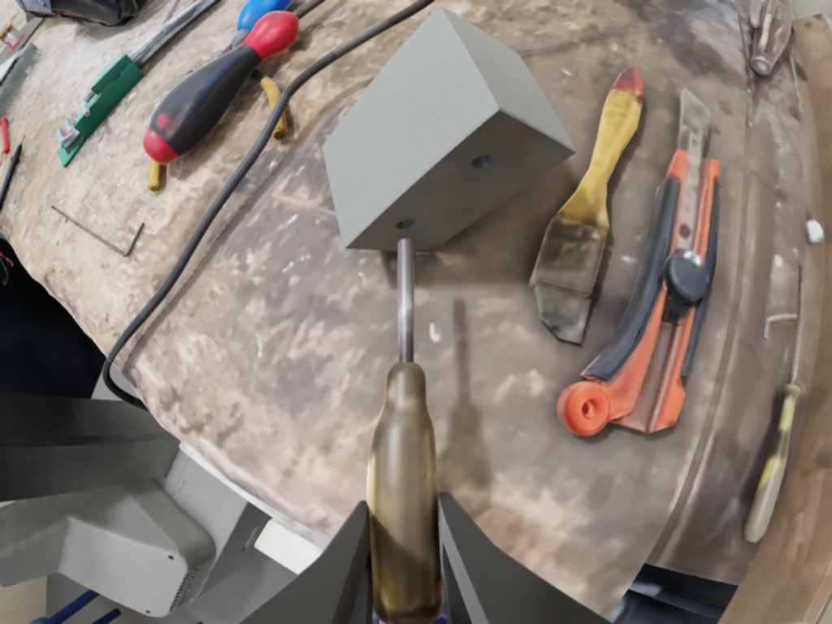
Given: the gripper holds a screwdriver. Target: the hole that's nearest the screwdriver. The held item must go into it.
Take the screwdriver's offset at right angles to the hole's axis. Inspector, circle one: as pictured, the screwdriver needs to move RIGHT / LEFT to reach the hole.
Right

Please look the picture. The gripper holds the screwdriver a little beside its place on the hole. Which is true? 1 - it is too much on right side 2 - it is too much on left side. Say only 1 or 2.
2

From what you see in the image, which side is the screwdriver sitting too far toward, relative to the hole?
The left

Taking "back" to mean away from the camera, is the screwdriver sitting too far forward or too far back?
too far forward

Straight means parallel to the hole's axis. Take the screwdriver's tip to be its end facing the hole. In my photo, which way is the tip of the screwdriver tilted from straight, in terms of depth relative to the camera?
Away from the camera

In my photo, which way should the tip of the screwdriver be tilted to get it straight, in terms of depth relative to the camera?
Toward the camera

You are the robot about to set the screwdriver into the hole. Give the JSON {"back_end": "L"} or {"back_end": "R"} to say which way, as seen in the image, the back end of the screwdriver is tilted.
{"back_end": "L"}

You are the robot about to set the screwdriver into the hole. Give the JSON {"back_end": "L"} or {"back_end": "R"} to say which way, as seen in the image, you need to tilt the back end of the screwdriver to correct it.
{"back_end": "R"}

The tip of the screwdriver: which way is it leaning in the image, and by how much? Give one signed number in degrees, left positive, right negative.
-14°
